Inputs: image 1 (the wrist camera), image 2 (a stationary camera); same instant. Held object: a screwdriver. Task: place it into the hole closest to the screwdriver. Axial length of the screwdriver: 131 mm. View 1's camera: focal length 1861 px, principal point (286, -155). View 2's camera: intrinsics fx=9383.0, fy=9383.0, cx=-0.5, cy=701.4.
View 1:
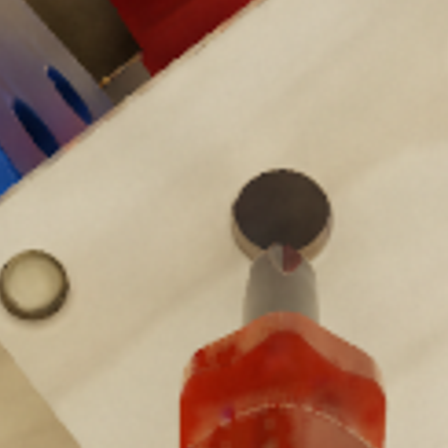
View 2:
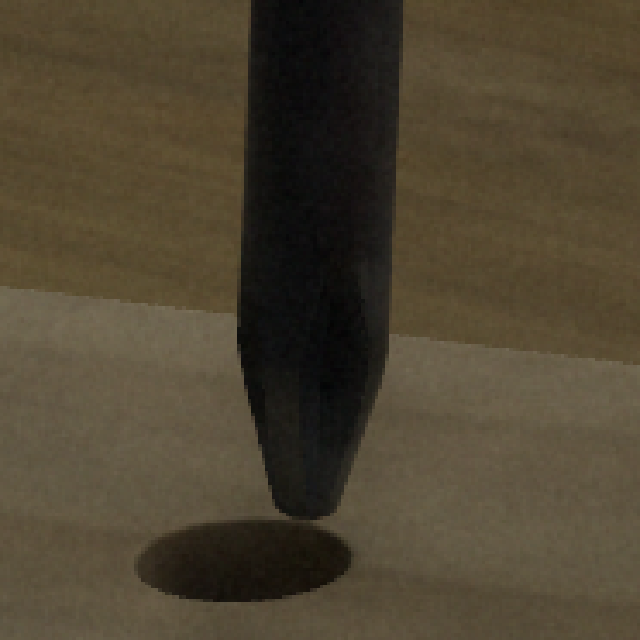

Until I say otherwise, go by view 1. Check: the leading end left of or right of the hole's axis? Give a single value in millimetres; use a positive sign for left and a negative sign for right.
0.2
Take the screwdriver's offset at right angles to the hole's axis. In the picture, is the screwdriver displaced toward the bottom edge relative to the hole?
Yes
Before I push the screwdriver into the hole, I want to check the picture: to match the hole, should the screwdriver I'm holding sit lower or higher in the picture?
higher
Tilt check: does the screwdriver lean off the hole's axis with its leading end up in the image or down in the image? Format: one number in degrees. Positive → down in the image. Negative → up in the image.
-5
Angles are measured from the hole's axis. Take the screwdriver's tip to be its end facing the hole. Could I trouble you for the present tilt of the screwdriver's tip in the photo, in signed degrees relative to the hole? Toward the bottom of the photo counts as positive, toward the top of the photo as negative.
-5°
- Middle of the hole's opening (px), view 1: (281, 219)
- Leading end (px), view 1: (280, 256)
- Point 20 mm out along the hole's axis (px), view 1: (283, 255)
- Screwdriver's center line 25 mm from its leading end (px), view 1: (280, 322)
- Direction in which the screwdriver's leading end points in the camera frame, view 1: [-0.01, -0.13, 0.99]
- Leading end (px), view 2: (305, 512)
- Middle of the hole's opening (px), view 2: (242, 559)
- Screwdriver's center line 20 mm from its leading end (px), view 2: (317, 234)
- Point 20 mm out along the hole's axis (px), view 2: (230, 284)
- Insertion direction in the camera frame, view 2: [0.05, 0.92, 0.39]
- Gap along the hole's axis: 2.4 mm
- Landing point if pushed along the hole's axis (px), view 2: (307, 545)
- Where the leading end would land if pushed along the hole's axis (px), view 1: (280, 252)
